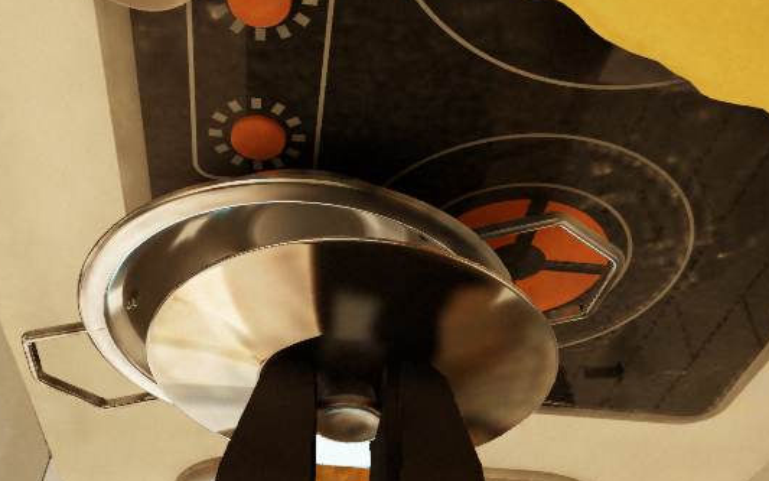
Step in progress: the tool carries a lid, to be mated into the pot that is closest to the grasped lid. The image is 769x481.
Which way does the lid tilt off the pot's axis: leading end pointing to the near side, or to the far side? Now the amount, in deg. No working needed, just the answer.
1° to the far side
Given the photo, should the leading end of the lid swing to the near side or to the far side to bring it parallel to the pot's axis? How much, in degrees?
1° to the near side
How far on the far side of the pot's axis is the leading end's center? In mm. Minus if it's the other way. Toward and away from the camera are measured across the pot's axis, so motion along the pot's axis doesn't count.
-17.8
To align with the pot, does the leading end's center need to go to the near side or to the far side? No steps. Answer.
far side
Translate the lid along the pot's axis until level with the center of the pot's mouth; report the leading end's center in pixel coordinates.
(352, 288)
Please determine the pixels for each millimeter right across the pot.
4.2
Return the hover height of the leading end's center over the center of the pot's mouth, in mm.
20.9
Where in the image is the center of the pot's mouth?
(299, 331)
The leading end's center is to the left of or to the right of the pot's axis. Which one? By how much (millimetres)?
11.6 mm right
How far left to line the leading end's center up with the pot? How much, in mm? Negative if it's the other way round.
11.6
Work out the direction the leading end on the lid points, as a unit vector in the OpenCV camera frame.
[0.04, -0.74, 0.68]
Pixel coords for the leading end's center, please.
(350, 370)
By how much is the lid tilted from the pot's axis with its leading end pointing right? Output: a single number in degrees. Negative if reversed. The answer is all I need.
1
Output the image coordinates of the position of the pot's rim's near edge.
(301, 204)
